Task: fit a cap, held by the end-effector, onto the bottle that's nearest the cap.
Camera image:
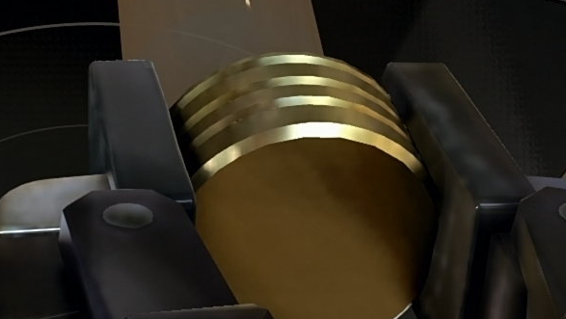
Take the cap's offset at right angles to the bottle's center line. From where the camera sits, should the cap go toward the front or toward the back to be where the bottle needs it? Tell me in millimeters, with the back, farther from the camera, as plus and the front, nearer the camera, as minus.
-2 mm
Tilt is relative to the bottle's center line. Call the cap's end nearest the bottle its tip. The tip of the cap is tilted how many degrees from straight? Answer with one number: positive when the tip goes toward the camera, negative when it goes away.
-13°
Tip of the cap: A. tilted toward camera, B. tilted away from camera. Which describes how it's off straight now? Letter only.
B
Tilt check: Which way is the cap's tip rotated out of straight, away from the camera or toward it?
The tip is rotated 13° away from the camera.
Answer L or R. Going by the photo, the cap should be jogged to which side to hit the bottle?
L
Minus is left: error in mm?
4 mm
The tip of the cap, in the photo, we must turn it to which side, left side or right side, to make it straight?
right
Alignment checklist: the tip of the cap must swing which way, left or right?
right
